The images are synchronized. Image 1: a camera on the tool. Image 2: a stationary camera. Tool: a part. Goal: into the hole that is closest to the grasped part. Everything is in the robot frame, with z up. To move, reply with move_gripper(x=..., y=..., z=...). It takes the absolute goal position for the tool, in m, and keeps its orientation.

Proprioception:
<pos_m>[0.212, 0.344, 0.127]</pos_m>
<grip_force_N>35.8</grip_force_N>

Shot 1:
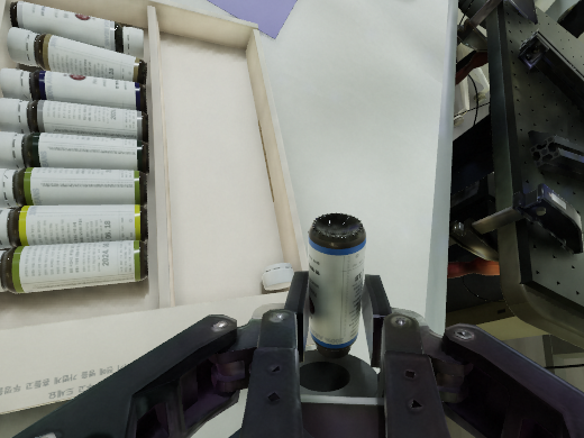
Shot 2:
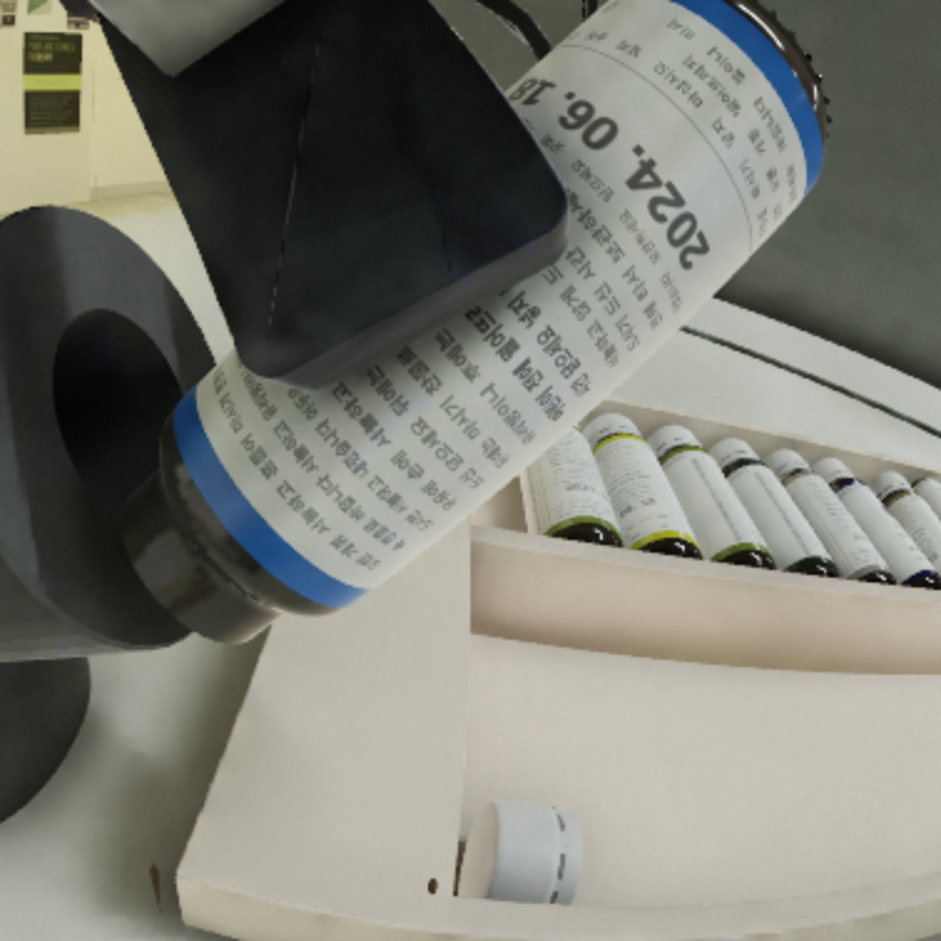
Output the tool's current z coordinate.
0.127 m
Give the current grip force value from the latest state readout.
35.8 N
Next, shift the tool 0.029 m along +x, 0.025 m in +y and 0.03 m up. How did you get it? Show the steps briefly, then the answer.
Now at [0.212, 0.344, 0.127]
Move by [0.029, 0.025, 0.030]
x: 0.212 + 0.029 = 0.241
y: 0.344 + 0.025 = 0.369
z: 0.127 + 0.030 = 0.157
So: move_gripper(x=0.241, y=0.369, z=0.157)
